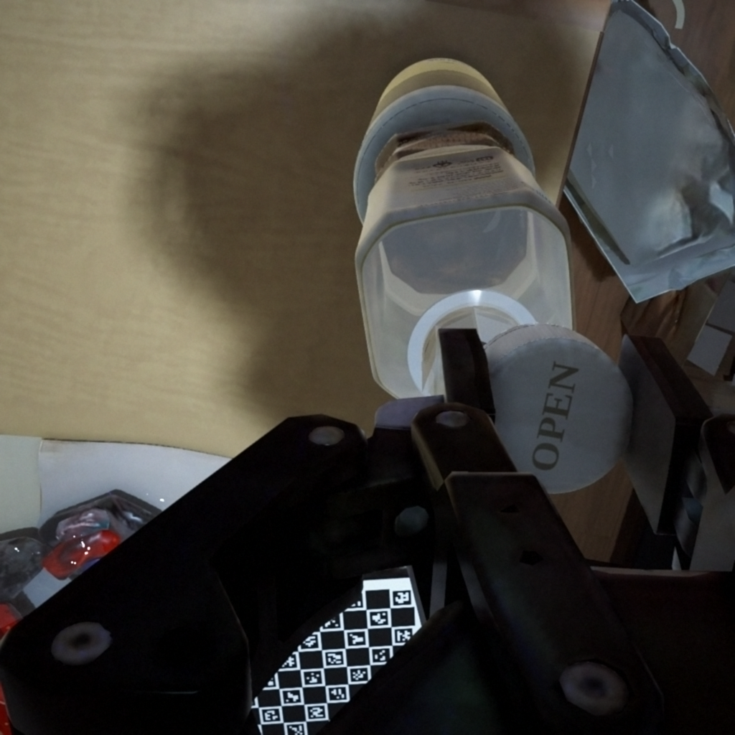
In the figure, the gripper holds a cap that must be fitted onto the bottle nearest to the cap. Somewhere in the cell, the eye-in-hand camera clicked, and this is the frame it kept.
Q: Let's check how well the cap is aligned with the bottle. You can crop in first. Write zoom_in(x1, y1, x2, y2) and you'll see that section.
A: zoom_in(330, 200, 690, 560)
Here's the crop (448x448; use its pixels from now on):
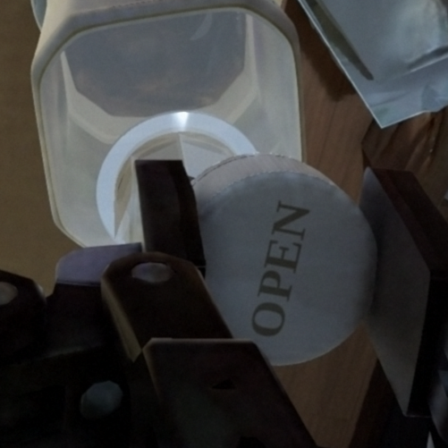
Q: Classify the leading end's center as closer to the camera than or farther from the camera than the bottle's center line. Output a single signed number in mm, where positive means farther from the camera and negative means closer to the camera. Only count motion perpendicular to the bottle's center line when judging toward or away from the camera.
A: -0.3
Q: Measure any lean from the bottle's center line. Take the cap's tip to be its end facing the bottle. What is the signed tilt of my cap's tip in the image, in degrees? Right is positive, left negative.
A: -5°
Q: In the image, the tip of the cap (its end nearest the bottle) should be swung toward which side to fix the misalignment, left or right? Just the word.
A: right
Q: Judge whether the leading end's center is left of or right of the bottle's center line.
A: right
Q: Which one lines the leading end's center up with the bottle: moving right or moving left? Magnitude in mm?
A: left, 11.0 mm
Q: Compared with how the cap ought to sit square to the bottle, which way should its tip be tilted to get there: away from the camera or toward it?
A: Toward it
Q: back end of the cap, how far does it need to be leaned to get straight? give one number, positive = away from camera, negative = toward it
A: +15°
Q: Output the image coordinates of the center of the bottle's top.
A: (188, 234)
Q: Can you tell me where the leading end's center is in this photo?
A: (257, 245)
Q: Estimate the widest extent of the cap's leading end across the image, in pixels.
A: 189 px
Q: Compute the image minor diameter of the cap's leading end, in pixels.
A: 181 px
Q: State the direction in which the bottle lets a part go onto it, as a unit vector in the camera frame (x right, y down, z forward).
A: [0.05, -0.39, 0.92]
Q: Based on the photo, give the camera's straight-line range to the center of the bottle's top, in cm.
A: 19.3 cm
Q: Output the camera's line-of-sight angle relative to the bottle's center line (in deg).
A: 25°
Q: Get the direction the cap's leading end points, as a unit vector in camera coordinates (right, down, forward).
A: [0.04, -0.13, 0.99]
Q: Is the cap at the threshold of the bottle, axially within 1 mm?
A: no
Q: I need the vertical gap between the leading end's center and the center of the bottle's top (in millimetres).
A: 11.1 mm
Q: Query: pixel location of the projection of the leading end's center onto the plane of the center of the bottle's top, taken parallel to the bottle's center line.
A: (249, 218)
